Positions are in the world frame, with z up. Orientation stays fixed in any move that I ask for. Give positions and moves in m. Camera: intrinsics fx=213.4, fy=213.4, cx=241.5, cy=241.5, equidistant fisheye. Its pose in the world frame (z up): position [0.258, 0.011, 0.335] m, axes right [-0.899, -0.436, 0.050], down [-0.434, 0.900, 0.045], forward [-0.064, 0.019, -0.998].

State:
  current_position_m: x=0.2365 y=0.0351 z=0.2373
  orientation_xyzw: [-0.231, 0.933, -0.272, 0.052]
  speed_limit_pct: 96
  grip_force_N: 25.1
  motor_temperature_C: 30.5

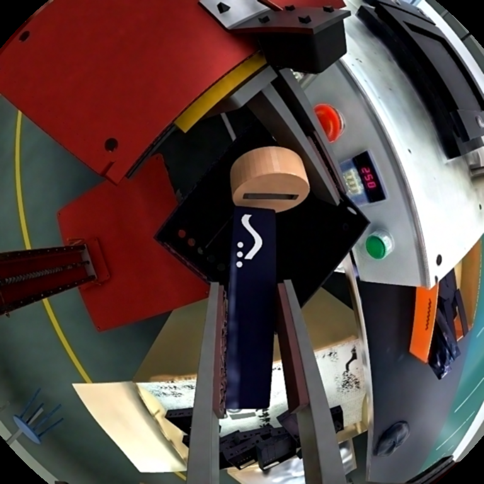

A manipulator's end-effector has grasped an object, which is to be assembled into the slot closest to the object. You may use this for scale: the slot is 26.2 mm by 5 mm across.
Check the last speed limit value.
96%

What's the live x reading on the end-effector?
0.2365 m

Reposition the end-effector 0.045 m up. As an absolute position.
x=0.2365 y=0.0351 z=0.2823

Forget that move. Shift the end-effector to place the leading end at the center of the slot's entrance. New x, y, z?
x=0.2310 y=0.0253 z=0.2381
